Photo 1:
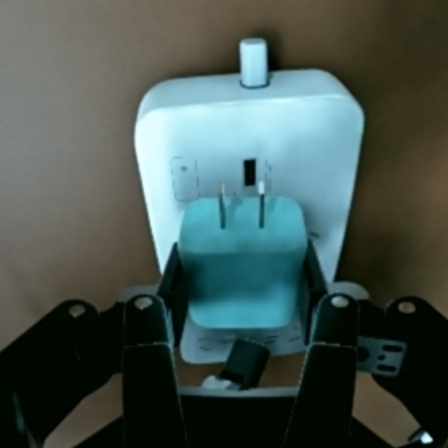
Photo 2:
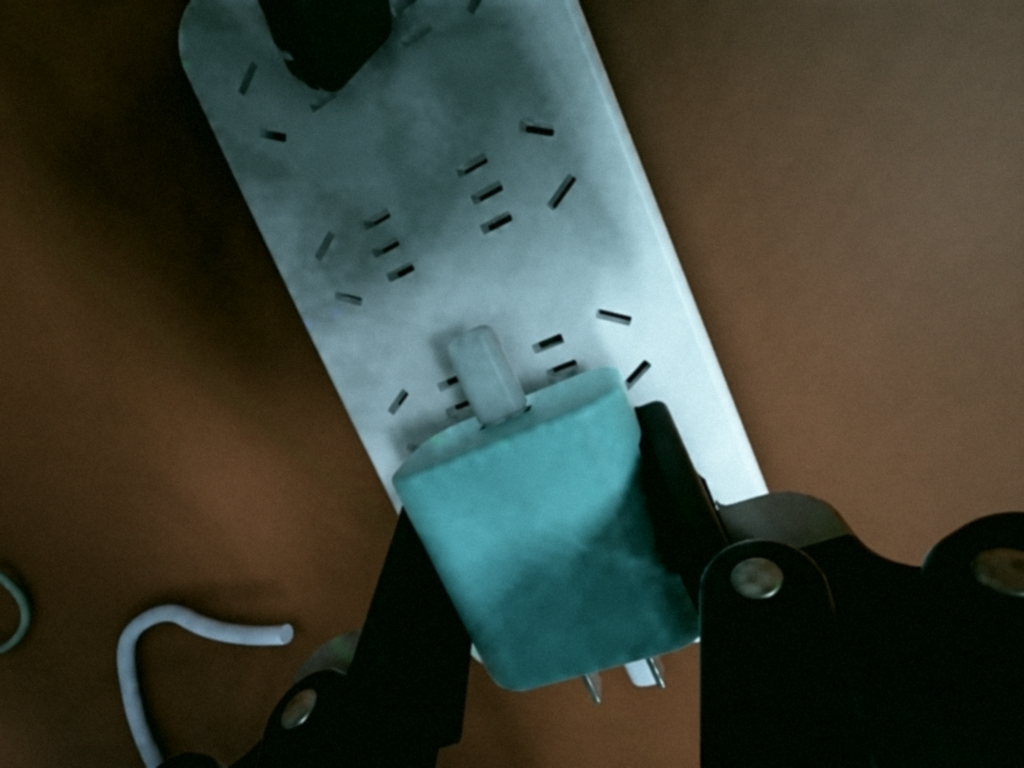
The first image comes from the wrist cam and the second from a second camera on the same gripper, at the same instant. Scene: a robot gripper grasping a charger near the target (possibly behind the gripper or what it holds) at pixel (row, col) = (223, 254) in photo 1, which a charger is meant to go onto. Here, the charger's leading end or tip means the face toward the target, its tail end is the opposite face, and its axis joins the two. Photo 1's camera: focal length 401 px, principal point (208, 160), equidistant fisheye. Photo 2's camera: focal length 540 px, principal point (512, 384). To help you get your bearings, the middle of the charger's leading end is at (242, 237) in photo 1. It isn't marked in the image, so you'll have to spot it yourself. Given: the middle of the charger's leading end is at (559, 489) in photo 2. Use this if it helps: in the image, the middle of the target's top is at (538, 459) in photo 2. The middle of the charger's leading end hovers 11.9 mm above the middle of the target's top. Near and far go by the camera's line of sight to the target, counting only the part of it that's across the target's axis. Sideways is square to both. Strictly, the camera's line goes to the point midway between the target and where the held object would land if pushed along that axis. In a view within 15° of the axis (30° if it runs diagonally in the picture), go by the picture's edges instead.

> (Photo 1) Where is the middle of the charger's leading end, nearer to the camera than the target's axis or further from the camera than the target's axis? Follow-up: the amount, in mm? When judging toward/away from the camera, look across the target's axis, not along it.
4.6 mm nearer

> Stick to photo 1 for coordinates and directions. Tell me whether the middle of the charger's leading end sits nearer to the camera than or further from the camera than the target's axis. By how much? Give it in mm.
4.6 mm nearer

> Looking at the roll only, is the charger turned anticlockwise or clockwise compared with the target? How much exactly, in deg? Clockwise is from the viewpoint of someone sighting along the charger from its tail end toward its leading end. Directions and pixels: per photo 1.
0°

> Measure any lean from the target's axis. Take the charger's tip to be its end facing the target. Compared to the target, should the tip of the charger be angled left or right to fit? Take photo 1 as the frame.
Left.

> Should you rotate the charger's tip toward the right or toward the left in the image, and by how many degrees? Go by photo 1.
Toward the left, 7°

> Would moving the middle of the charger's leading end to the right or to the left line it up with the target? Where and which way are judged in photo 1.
Right

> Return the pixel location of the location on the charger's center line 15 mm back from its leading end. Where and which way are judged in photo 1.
(242, 266)

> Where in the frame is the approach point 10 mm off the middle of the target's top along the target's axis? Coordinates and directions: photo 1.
(257, 239)

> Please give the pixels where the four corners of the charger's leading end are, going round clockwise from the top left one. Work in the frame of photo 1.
(194, 196), (289, 194), (283, 271), (203, 272)

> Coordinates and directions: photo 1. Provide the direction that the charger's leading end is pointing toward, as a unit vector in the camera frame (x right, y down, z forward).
[0.06, -0.55, 0.83]

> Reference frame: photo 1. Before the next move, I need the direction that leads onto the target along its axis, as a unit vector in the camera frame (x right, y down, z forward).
[-0.06, -0.54, 0.84]

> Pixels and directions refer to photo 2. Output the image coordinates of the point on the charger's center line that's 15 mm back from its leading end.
(553, 522)

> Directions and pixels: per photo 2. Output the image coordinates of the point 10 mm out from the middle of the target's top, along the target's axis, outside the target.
(528, 478)

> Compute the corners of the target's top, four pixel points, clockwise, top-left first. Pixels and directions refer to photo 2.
(292, 313), (625, 136), (816, 625), (479, 682)

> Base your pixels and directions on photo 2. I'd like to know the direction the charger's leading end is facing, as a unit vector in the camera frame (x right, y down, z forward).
[0.16, -0.22, 0.96]

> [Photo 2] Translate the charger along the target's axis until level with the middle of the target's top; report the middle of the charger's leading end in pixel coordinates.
(569, 465)

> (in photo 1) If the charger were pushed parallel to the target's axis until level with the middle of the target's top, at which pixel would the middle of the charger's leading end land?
(239, 218)
